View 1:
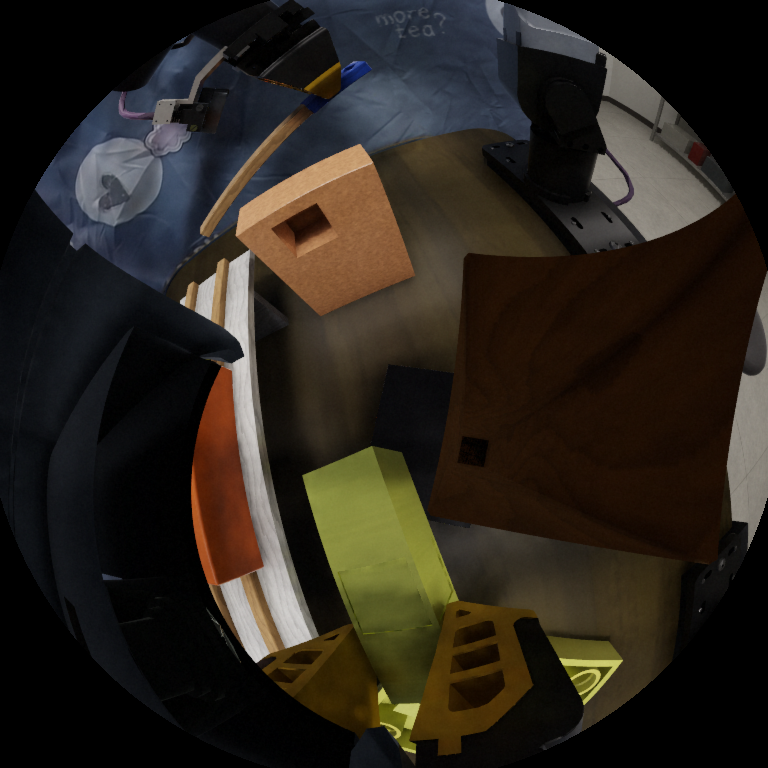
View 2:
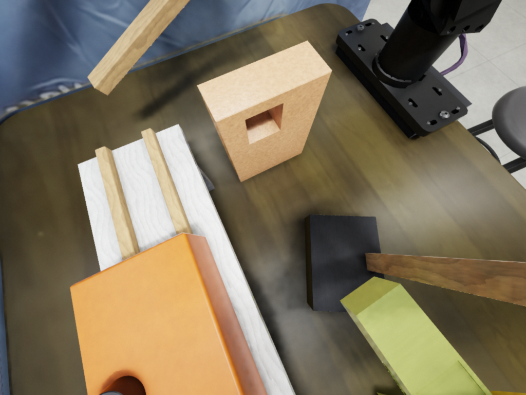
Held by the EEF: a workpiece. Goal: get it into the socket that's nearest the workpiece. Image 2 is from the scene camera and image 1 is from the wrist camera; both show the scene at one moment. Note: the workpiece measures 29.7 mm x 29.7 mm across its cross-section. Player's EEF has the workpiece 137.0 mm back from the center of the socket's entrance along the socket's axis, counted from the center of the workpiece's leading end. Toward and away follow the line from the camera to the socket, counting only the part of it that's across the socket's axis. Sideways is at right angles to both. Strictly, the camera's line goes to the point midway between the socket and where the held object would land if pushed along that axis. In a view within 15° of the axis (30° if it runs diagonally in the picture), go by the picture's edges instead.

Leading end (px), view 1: (355, 463)
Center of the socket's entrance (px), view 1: (305, 232)
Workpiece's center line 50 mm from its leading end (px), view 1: (398, 585)
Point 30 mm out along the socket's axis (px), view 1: (310, 263)
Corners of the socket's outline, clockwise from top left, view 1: (270, 228), (316, 203), (338, 236), (297, 258)
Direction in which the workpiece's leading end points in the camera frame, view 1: [-0.33, -0.84, 0.42]
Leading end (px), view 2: (366, 293)
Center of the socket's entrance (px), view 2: (264, 125)
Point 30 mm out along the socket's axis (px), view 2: (282, 155)
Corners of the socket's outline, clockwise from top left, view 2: (245, 119), (283, 102), (280, 130), (249, 144)
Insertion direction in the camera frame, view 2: [-0.45, -0.86, 0.25]
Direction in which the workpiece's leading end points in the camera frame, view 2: [-0.53, -0.79, 0.32]
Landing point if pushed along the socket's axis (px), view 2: (264, 125)
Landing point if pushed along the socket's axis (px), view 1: (306, 232)
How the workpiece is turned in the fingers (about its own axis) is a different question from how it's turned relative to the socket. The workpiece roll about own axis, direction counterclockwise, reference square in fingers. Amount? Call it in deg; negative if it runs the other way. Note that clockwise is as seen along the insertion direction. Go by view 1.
6
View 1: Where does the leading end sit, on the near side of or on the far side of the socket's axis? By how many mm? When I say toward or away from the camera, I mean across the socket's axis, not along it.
Far side, 0.2 mm
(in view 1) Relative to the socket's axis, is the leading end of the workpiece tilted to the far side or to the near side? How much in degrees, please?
Far side, 7°
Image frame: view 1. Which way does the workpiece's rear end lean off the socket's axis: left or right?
Right
